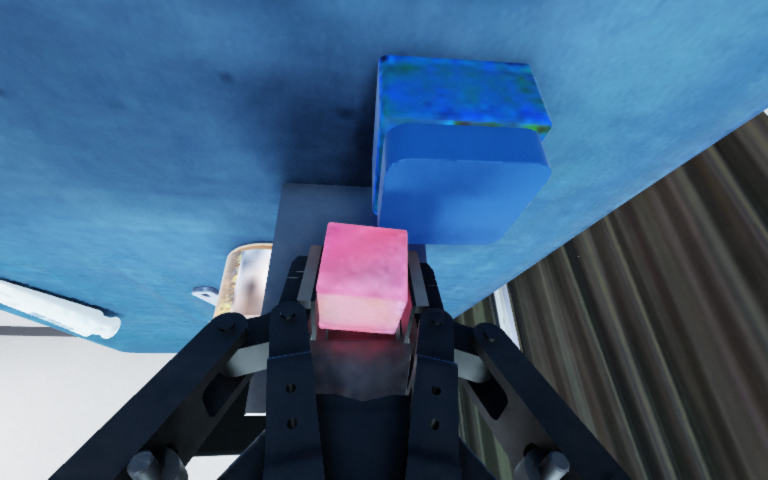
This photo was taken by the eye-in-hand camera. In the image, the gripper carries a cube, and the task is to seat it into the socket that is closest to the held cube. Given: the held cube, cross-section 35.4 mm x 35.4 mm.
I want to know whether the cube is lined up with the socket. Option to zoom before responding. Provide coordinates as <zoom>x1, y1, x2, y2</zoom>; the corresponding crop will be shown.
<zoom>290, 220, 440, 370</zoom>
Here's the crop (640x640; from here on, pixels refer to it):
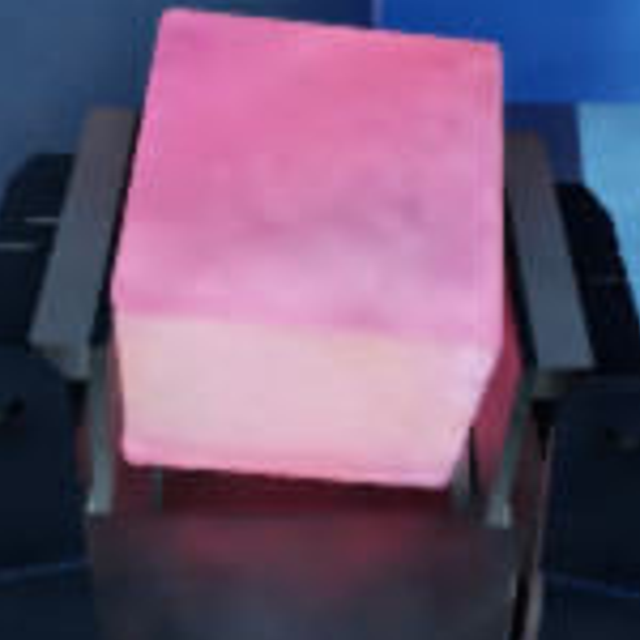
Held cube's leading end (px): [299, 330]
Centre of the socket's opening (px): [314, 356]
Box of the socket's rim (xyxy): [151, 213, 470, 512]
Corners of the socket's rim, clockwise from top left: [171, 213], [458, 220], [470, 512], [151, 511]
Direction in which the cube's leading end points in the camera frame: [-0.12, 0.59, 0.80]
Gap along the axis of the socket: 8.5 mm
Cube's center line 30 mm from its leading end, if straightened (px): [309, 232]
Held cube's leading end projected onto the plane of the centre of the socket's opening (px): [297, 353]

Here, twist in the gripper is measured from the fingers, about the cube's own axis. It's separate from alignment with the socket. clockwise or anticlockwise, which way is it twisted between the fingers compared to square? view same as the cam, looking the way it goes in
clockwise

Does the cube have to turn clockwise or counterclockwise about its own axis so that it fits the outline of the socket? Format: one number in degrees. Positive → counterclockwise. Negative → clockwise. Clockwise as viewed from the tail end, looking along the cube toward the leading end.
4.1

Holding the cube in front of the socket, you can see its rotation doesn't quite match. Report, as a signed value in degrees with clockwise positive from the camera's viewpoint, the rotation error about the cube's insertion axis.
+4.1 degrees

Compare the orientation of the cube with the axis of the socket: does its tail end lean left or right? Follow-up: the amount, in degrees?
Right, 0.6 deg

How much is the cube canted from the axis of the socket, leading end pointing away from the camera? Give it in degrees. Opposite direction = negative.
-8.2

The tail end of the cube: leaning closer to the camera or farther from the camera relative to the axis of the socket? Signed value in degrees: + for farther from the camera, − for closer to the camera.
8.2

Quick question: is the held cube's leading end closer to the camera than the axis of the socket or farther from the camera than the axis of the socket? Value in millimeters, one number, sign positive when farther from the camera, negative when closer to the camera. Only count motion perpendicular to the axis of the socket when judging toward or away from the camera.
0.2
